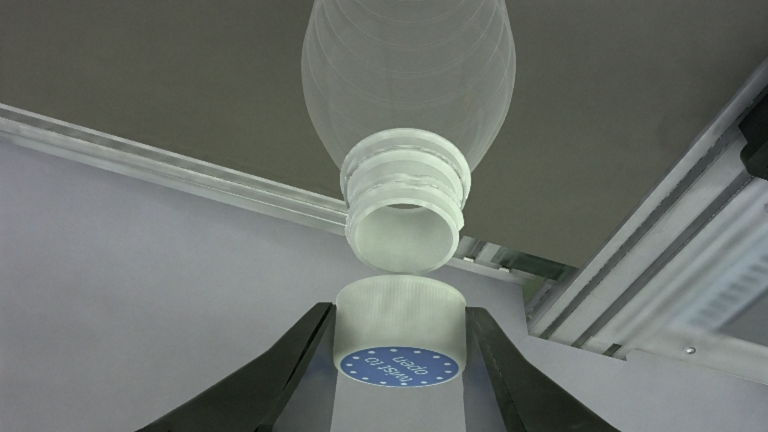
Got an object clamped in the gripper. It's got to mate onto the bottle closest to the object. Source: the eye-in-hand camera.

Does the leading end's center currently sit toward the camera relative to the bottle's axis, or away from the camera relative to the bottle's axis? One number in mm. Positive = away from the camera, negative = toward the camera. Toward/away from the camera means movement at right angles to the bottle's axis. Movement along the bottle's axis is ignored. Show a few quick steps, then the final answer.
Leading end at (400, 304), bottle at (403, 240)
Gap along the axis ≈ 6.2 mm
Pushed straight on, it lands at (401, 283)
Its miss has a component of 43.4 px away from the camera
Scale that way ≈ 2.89 px/mm
Offset = 43.4 / 2.89 = 15.0 mm
=> 15.0
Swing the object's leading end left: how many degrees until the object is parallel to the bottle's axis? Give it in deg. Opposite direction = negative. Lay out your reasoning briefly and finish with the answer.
Leading end at (400, 304)
10 mm back along its center line: (399, 344)
If it were straight, that would be at (399, 339)
The difference has a component of 0.2 px right
At about 4.46 px/mm, that's 0.2 / 4.46 = 0.0 mm
Its rear end leans asin(0.0 / 10) = 0° that way
=> 0
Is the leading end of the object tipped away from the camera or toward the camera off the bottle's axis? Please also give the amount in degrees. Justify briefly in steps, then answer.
If it were straight, the object would be seen about 51° from end-on
It's seen about 65° from end-on
Its rear end leans 65 - 51 = 14° away from the camera, so its leading end points toward the camera
=> 14° toward
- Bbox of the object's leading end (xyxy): [336, 274, 466, 329]
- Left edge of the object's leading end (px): (336, 302)
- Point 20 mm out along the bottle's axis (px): (401, 311)
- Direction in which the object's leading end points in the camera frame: [0.04, -0.84, 0.54]
